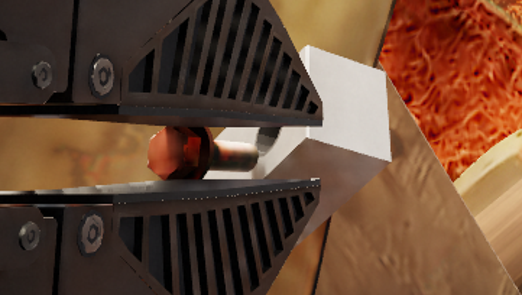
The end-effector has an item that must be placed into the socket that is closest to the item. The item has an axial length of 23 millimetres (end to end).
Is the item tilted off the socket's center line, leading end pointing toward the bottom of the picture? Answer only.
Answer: No
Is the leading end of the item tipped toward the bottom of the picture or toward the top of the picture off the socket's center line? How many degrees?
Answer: Up, 8 deg
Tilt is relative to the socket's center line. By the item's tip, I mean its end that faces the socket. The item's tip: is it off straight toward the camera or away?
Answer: Away, by 28°.
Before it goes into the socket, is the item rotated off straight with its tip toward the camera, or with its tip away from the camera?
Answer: It's rotated with its tip away from the camera.
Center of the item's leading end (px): [248, 158]
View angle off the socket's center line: 66 deg
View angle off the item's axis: 40 deg
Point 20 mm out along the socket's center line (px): [171, 101]
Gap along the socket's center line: 2.6 mm
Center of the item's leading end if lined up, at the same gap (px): [257, 126]
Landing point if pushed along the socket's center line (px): [261, 161]
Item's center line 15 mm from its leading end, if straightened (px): [174, 138]
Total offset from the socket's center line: 6.4 mm
